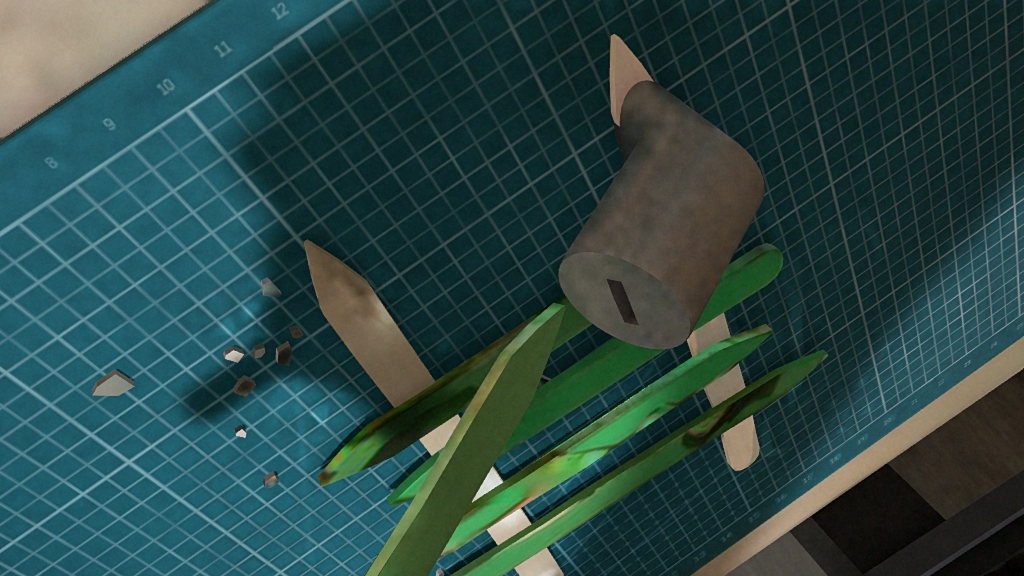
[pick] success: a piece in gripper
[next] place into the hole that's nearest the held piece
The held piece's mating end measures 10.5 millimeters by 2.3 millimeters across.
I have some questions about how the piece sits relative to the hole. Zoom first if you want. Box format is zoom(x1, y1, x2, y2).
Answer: zoom(350, 150, 750, 550)
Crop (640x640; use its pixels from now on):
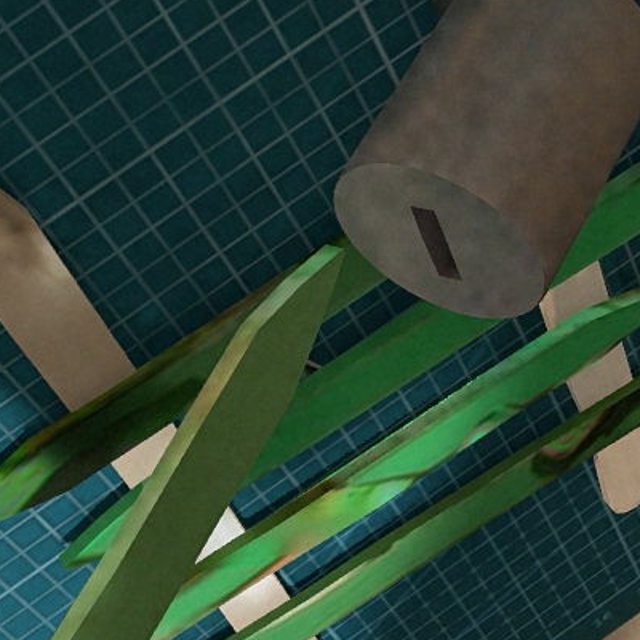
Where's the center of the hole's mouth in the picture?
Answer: (436, 244)
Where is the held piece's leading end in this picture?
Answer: (335, 248)
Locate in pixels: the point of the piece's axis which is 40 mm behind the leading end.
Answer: (122, 588)
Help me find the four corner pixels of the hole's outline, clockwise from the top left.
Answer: (408, 205), (434, 210), (462, 281), (437, 275)
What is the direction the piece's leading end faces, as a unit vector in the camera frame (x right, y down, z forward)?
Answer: [0.49, -0.73, 0.49]
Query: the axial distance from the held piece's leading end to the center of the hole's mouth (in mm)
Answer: 7 mm
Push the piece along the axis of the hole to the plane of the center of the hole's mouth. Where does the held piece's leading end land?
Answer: (370, 194)
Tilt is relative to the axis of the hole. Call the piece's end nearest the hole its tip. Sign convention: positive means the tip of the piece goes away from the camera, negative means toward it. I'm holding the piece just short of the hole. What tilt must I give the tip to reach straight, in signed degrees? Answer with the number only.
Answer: -2
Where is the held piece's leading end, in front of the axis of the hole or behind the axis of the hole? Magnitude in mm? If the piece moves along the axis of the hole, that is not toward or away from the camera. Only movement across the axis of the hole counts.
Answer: in front, 2 mm
